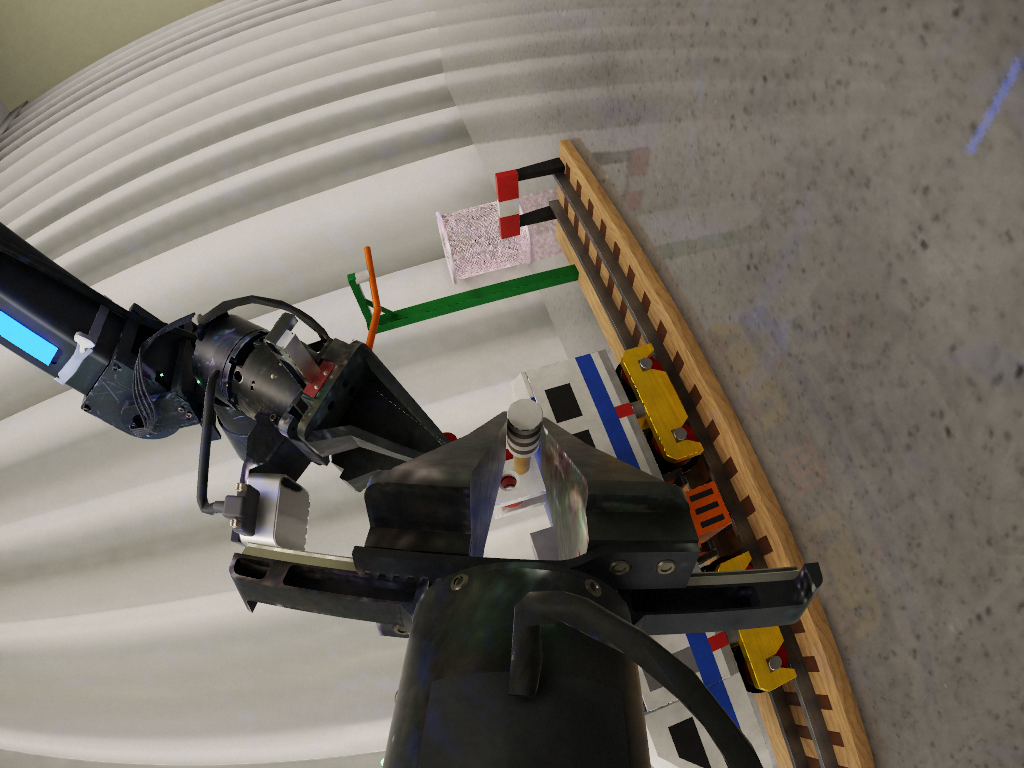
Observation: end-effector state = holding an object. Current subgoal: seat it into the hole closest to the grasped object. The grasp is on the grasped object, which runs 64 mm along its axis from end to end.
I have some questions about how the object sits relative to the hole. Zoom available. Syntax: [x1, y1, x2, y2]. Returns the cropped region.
[480, 430, 580, 530]
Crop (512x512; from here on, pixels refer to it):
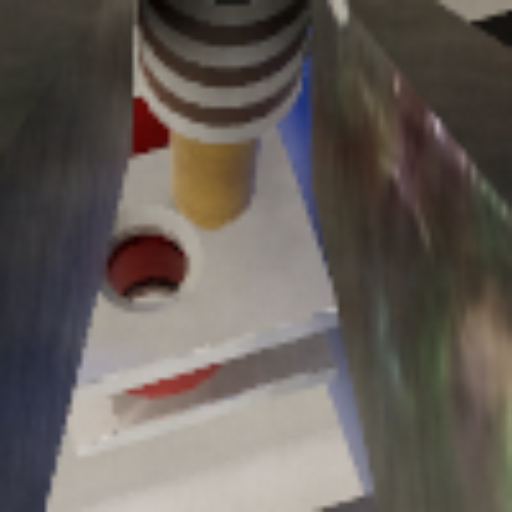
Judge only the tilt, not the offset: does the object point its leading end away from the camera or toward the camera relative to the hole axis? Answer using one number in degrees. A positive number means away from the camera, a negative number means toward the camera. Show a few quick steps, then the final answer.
If it were straight, the object would be seen about 20° from end-on
It's seen about 21° from end-on
Its tail end leans 21 - 20 = 1° away from the camera, so its leading end points toward the camera
Answer: -1
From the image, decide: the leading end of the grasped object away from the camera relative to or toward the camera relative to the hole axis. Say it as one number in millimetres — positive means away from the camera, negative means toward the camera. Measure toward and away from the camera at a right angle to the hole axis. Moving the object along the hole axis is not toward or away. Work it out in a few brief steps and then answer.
Leading end at (210, 216), hole at (144, 259)
Gap along the axis ≈ 10.0 mm
Pushed straight in, it lands at (210, 249)
Its miss has a component of 7.4 px away from the camera
Scale that way ≈ 9.37 px/mm
Offset = 7.4 / 9.37 = 0.8 mm
Answer: +0.8
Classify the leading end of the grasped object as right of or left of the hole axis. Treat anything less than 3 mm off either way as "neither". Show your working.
Leading end at (210, 216), hole at (144, 259)
Gap along the axis ≈ 10.0 mm
Pushed straight in, it lands at (210, 249)
Its miss has a component of 66.3 px right
Scale that way ≈ 9.96 px/mm
Offset = 66.3 / 9.96 = 6.7 mm
Answer: Right
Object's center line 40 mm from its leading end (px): (221, 47)
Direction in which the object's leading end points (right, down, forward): [-0.01, 0.51, 0.86]
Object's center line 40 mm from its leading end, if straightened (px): (209, 54)
